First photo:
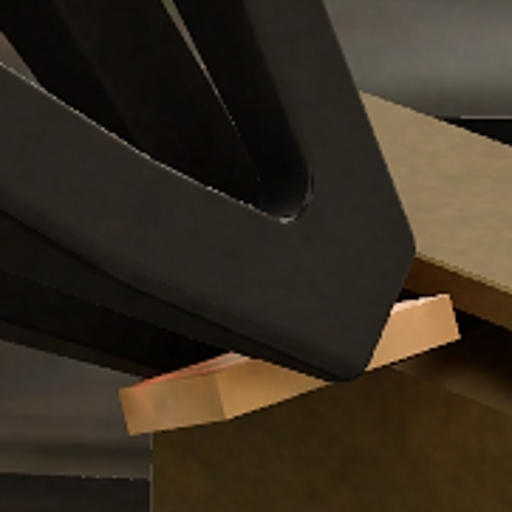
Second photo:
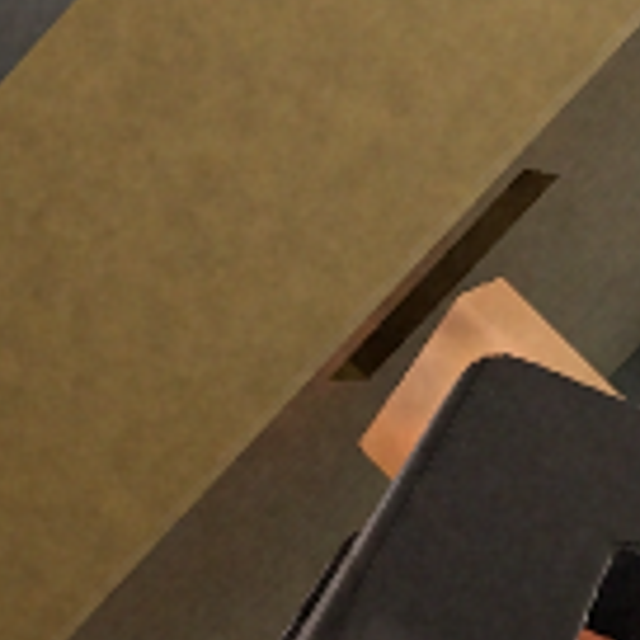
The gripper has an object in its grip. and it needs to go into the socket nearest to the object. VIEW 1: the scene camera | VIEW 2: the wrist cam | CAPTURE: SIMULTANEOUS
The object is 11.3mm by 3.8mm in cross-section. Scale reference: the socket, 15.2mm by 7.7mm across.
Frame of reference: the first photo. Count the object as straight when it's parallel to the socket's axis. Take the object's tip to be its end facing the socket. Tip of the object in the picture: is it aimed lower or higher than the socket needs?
lower
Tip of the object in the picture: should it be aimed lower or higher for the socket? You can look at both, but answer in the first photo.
higher
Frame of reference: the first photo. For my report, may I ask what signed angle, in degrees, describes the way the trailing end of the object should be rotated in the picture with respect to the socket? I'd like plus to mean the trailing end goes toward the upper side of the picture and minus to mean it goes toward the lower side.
-3.3°
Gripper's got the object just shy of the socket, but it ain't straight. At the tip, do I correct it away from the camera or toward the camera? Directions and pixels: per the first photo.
Toward
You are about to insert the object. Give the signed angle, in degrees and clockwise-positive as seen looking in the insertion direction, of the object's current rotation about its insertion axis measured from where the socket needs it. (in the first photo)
-24.5°
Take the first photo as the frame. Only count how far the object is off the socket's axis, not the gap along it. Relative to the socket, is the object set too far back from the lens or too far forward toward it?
Too far back from the lens, 1 mm.
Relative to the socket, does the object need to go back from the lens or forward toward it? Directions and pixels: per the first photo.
Forward toward the lens, 1 mm.
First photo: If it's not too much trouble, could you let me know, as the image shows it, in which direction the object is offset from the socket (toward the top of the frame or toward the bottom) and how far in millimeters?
Toward the top of the frame, 4 mm
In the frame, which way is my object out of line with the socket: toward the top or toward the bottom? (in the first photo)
top
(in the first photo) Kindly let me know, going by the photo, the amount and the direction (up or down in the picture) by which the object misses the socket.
Up, 4 mm
